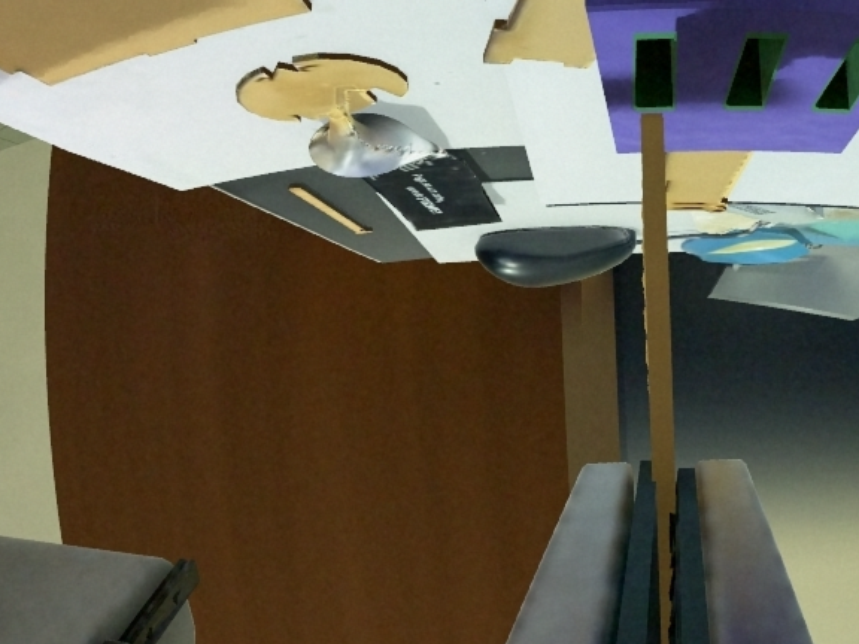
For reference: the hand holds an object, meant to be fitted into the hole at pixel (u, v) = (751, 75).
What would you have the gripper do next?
Shift the object 13 mm right and 5 mm away from the camera. Then guide it straight in.
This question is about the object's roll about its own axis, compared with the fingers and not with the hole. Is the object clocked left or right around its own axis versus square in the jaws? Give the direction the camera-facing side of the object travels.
Right
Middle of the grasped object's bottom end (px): [651, 126]
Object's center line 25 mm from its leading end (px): [657, 322]
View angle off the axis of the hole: 67 deg
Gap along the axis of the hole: 9 mm
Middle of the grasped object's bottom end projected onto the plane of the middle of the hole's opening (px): [649, 64]
